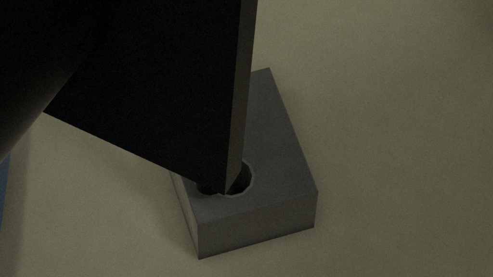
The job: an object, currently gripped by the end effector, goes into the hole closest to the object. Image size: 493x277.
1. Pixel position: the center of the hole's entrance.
[230, 176]

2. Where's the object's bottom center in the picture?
[209, 183]

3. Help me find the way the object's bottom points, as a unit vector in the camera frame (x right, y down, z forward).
[-0.03, 0.57, 0.82]

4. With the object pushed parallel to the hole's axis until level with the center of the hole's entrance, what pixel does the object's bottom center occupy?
[209, 192]

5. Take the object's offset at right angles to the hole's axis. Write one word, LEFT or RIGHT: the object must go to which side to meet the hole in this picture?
RIGHT

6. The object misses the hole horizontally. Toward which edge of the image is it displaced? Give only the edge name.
left

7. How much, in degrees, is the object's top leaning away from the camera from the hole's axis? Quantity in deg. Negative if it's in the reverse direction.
4

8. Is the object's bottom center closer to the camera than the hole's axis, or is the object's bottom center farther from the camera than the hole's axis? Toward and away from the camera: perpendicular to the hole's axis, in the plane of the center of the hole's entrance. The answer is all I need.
closer

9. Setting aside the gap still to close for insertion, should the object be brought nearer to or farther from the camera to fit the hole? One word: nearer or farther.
farther

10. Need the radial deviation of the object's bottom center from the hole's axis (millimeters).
9
